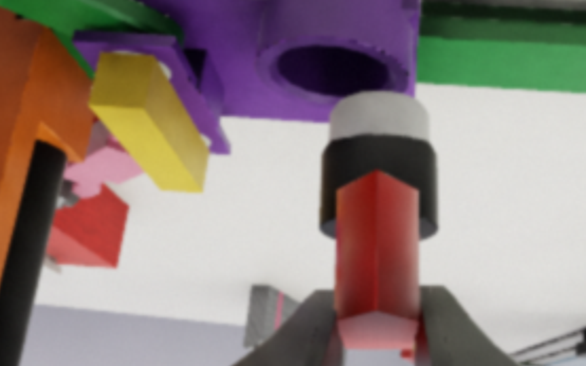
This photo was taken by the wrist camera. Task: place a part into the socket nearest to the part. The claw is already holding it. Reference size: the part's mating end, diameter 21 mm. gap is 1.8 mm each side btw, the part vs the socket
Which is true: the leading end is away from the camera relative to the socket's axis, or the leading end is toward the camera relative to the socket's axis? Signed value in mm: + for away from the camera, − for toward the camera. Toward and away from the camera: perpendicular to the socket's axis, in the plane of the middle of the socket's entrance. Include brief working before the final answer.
Leading end at [379, 109], socket at [332, 77]
Gap along the axis ≈ 8.7 mm
Pushed straight in, it lands at [383, 73]
Its miss has a component of 10.0 px toward the camera
Scale that way ≈ 2.15 px/mm
Offset = 10.0 / 2.15 = 4.7 mm
=> -4.7
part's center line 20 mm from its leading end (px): [379, 200]
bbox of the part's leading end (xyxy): [331, 88, 428, 129]
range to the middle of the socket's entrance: 17.0 cm
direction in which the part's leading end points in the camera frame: [0.01, -0.95, 0.33]
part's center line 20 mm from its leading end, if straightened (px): [371, 200]
